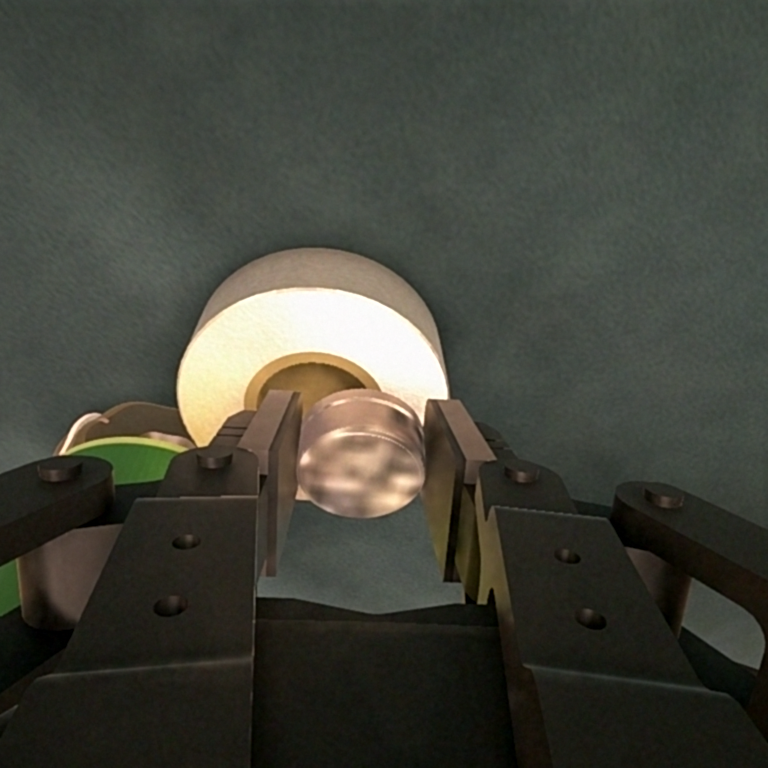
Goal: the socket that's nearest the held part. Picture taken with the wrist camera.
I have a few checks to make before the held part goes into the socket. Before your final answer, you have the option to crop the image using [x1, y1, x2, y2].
[150, 220, 510, 580]
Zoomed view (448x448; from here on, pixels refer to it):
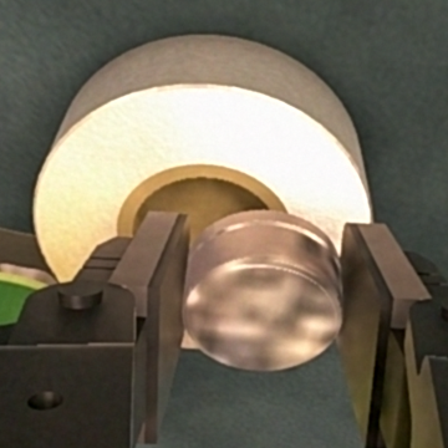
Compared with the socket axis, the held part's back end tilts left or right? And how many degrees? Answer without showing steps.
0°
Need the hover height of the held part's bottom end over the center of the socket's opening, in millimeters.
14.0
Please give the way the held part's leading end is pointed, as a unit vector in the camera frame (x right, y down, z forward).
[-0.02, -0.60, 0.80]
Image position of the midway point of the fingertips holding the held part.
(264, 284)
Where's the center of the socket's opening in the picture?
(205, 236)
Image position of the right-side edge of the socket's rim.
(277, 240)
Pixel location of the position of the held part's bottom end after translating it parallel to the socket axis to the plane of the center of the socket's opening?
(263, 223)
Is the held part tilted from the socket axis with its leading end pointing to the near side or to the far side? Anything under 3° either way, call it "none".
none
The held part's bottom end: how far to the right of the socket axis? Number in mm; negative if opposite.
+11.2
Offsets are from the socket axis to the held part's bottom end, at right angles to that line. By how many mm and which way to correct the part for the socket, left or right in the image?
11.2 mm left
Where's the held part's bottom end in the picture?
(263, 270)
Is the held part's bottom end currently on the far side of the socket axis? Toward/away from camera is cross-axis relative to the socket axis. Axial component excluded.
No
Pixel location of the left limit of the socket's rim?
(132, 233)
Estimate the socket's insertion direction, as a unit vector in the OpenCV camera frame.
[-0.03, -0.60, 0.80]
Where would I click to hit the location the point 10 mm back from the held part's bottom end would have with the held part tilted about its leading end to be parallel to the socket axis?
(263, 310)
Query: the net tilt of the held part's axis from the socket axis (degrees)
1
